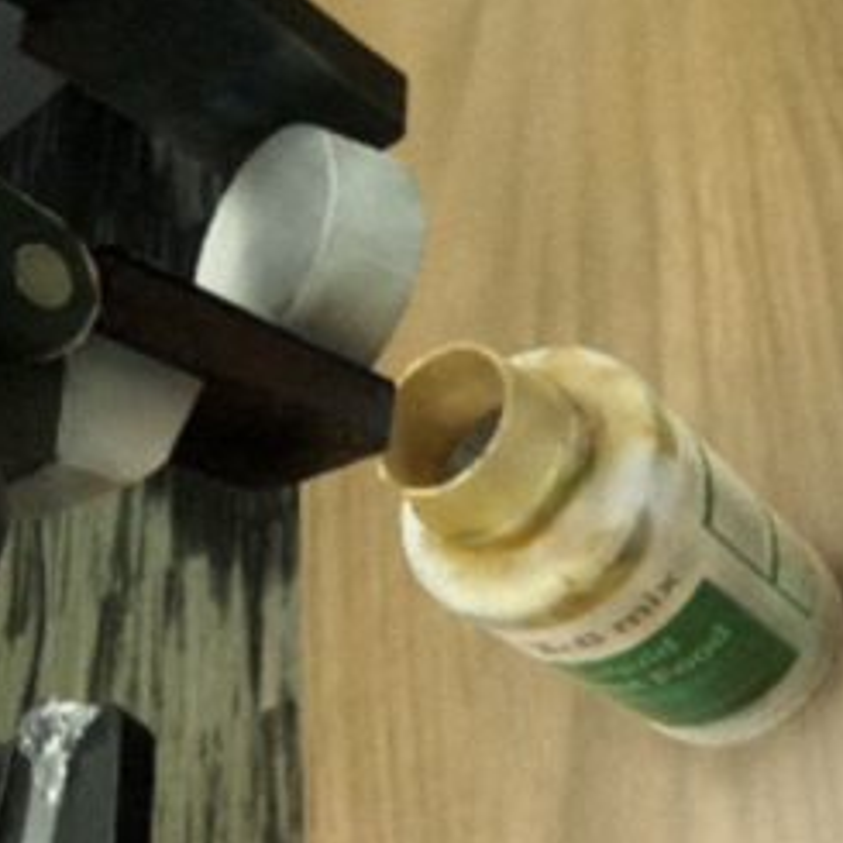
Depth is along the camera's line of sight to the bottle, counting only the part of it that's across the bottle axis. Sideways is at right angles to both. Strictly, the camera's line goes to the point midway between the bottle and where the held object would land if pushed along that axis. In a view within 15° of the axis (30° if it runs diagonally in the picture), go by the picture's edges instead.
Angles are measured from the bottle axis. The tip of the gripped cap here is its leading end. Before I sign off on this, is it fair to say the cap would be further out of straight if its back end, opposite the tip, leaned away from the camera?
Yes

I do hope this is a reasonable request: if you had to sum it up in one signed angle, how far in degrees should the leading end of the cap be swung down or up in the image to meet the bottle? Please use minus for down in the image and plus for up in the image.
-13°

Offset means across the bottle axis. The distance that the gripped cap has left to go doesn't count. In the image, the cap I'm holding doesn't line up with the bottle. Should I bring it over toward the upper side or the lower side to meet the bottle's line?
lower

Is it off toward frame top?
Yes

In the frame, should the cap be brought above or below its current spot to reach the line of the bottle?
Below

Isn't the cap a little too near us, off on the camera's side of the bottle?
Yes

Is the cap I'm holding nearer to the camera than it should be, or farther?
It's nearer than it should be.

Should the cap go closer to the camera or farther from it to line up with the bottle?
Farther
